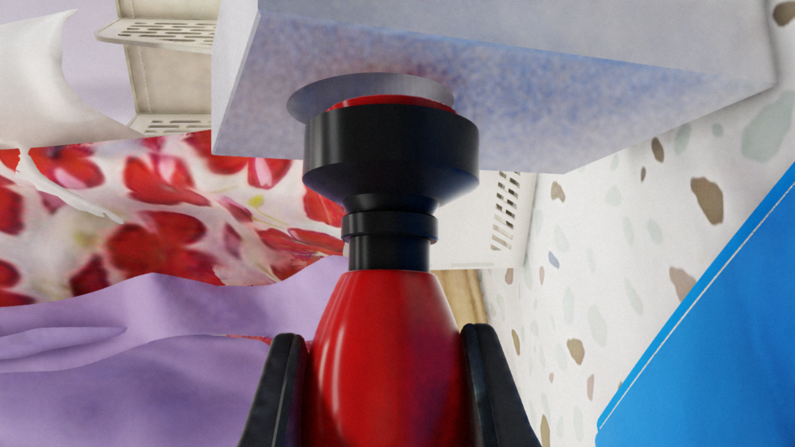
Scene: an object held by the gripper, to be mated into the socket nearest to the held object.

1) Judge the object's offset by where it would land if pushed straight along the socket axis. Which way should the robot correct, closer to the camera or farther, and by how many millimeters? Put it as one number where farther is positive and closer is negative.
+8.4 mm
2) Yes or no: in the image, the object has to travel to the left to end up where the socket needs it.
Yes
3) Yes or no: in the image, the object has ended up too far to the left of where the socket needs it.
No
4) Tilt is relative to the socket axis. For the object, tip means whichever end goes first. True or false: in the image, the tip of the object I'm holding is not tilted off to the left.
True
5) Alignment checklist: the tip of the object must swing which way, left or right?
left
